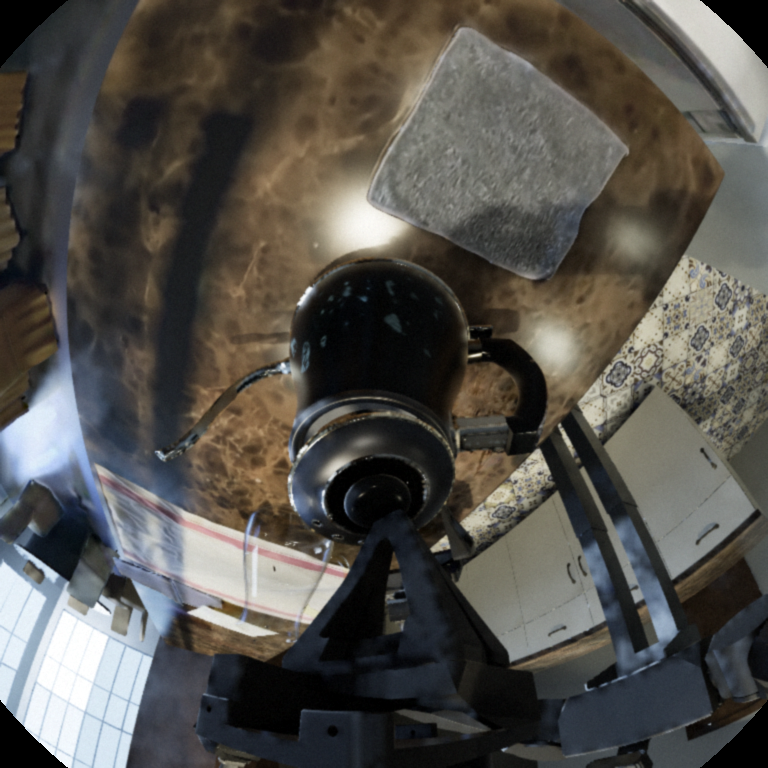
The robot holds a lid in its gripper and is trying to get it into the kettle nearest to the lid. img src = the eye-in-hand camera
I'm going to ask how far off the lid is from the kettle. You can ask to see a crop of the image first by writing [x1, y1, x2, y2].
[210, 260, 500, 550]
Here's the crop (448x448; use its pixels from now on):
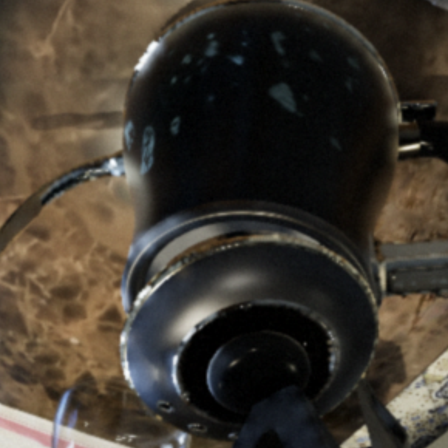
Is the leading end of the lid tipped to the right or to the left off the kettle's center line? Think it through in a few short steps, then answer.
Leading end at (246, 325)
20 mm back along its center line: (257, 365)
If it were straight, that would be at (243, 374)
The difference has a component of 13.0 px to the right
At about 3.41 px/mm, that's 13.0 / 3.41 = 3.8 mm
Its rear end leans asin(3.8 / 20) = 11° that way, so its leading end points to the left
Final answer: Left
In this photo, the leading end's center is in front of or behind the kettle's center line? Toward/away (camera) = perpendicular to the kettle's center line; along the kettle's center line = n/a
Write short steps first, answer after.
Leading end at (246, 325), kettle at (247, 313)
Gap along the axis ≈ 14.4 mm
Pushed straight in, it lands at (249, 294)
Its miss has a component of 19.1 px toward the viewer
Scale that way ≈ 2.0 px/mm
Offset = 19.1 / 2.0 = 9.6 mm
Final answer: In front
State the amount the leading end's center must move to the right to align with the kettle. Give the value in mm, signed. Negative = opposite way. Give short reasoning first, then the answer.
Leading end at (246, 325), kettle at (247, 313)
Gap along the axis ≈ 14.4 mm
Pushed straight in, it lands at (249, 294)
Its miss has a component of 0.4 px to the right
Scale that way ≈ 2.87 px/mm
Offset = 0.4 / 2.87 = 0.1 mm
Final answer: -0.1
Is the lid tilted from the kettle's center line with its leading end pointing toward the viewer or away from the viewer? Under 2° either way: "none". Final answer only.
Away
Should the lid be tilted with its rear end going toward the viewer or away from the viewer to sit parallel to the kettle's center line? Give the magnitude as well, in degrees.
Away, 12°
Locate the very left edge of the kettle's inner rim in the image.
(130, 303)
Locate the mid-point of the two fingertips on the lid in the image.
(278, 395)
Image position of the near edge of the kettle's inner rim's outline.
(254, 218)
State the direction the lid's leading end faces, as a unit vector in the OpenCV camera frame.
[-0.18, -0.38, 0.91]
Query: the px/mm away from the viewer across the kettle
1.9
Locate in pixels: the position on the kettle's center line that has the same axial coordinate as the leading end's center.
(244, 344)
